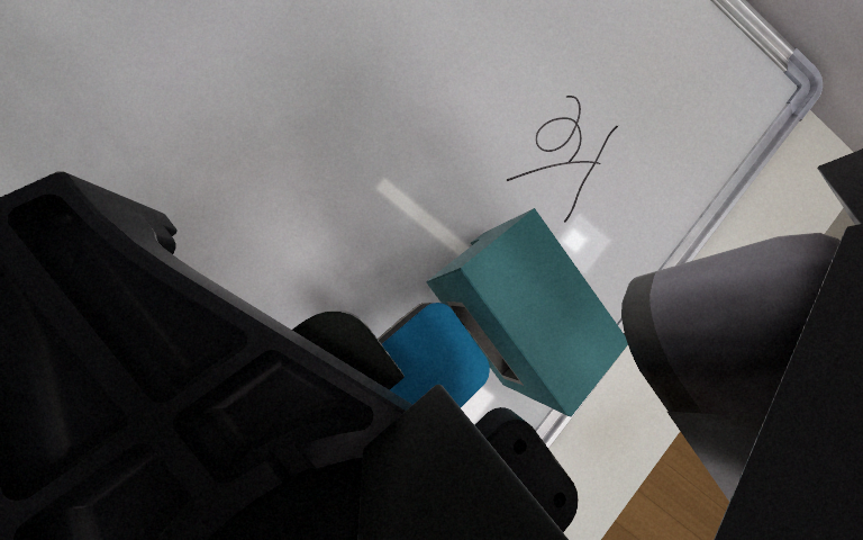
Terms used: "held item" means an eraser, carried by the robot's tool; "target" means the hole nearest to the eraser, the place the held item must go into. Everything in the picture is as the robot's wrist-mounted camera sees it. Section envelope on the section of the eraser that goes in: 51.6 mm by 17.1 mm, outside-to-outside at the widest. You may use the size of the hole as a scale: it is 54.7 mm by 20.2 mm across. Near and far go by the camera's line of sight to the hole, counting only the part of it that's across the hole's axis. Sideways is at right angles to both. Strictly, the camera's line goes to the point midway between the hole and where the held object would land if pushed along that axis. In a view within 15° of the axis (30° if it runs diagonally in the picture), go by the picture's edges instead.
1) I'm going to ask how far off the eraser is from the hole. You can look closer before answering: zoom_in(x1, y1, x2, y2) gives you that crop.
zoom_in(360, 240, 580, 460)
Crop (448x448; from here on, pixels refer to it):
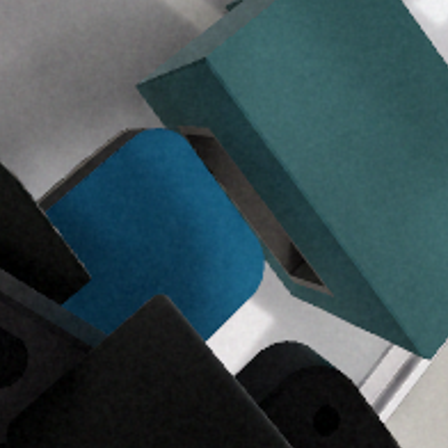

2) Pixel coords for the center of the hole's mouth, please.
(252,208)

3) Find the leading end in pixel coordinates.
(211,187)

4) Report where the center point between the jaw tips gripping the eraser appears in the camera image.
(21,350)

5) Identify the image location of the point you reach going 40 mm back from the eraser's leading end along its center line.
(90,294)

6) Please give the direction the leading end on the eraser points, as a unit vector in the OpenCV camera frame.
[0.76, -0.56, 0.33]

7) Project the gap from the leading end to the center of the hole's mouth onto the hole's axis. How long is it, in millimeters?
9.0 mm

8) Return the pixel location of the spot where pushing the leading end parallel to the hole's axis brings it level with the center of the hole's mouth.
(235,165)

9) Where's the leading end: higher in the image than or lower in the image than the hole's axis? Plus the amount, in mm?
higher, 11.5 mm

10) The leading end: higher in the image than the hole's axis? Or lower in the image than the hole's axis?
higher

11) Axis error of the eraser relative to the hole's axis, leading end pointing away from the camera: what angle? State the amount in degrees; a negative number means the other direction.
1

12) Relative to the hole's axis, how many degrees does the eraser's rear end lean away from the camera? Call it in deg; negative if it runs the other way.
-1

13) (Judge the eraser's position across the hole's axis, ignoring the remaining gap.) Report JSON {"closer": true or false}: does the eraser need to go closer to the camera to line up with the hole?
{"closer": false}

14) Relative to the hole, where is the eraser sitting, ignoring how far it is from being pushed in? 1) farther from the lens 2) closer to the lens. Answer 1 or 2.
2

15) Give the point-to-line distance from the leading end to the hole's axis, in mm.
19.2 mm
